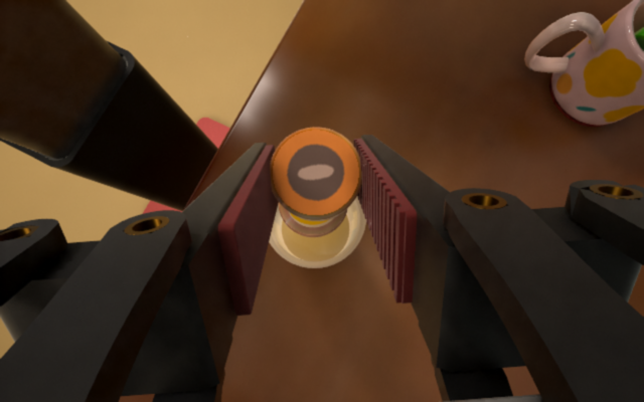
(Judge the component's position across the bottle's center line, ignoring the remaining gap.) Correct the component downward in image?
Yes

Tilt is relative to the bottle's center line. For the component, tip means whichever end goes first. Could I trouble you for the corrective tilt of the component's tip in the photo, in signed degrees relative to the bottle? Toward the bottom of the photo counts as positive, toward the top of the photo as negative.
+5°

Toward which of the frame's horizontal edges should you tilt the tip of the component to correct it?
Toward the bottom edge

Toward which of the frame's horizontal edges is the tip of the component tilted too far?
Toward the top edge

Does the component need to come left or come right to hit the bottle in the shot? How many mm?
Left, 1.7 mm
